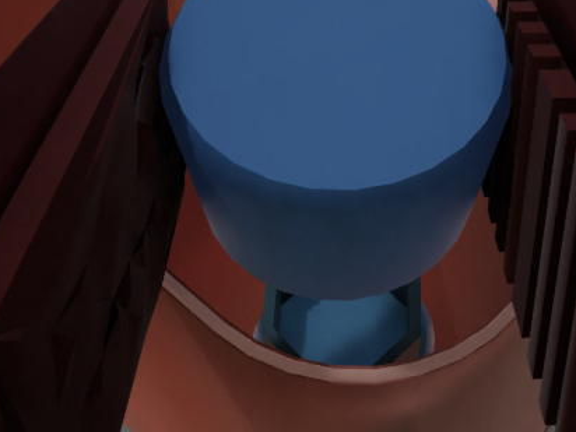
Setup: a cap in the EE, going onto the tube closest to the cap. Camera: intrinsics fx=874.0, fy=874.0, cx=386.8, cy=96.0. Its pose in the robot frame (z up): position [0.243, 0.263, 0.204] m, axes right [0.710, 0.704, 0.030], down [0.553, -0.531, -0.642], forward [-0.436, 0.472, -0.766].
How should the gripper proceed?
Tilt the cap's back end 4 degrees further from the camera, pivoting on its bottom. Move the cap 1.8 mm further from the camera. Then slide it straight on.
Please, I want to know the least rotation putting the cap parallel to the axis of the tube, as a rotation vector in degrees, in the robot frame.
[-2, -3, 0]
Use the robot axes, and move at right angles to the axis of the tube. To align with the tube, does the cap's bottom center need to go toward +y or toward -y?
+y
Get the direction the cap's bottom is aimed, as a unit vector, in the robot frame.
[-0.06, 0.04, -1.00]
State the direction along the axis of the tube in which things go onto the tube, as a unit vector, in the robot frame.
[0.00, 0.00, -1.00]
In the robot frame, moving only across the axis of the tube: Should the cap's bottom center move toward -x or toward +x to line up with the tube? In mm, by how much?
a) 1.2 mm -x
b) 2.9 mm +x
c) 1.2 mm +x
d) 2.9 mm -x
a
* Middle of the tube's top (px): (342, 302)
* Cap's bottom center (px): (338, 182)
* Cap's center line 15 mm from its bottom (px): (338, 90)
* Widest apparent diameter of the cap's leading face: 264 px
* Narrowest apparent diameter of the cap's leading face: 227 px
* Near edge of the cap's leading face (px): (341, 307)
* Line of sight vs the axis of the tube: 27 degrees
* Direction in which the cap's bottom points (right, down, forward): [-0.05, 0.59, 0.81]
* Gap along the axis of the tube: 28.8 mm
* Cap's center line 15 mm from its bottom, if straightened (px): (336, 80)
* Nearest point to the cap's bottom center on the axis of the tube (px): (340, 166)
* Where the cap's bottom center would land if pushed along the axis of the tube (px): (341, 316)
